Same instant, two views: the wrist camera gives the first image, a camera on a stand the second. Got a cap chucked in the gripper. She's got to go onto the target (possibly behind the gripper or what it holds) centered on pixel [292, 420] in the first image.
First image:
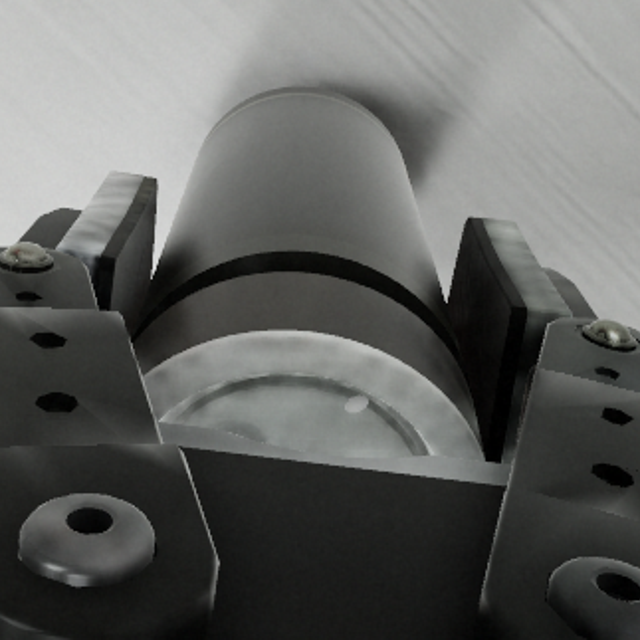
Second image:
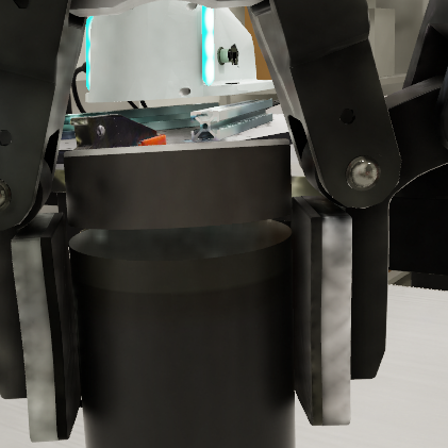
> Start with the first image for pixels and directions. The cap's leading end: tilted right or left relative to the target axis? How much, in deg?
right, 0.7°

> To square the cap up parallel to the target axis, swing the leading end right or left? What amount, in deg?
left, 0.7°

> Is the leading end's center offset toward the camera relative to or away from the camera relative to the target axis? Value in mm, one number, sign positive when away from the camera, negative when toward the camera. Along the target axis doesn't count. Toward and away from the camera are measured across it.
+0.5

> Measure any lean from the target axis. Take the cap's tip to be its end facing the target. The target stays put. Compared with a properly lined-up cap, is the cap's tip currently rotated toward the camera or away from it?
The tip is rotated 5.8° toward the camera.
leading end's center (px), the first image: [289, 438]
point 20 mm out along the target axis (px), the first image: [290, 522]
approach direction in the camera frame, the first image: [0.02, -0.26, 0.97]
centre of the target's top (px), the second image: [179, 234]
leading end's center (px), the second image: [179, 217]
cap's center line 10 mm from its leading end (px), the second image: [176, 161]
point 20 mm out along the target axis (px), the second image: [173, 123]
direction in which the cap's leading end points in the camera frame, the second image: [0.06, 0.99, 0.14]
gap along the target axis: 3.0 mm
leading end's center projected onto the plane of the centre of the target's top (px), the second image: [180, 233]
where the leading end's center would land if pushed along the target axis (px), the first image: [290, 424]
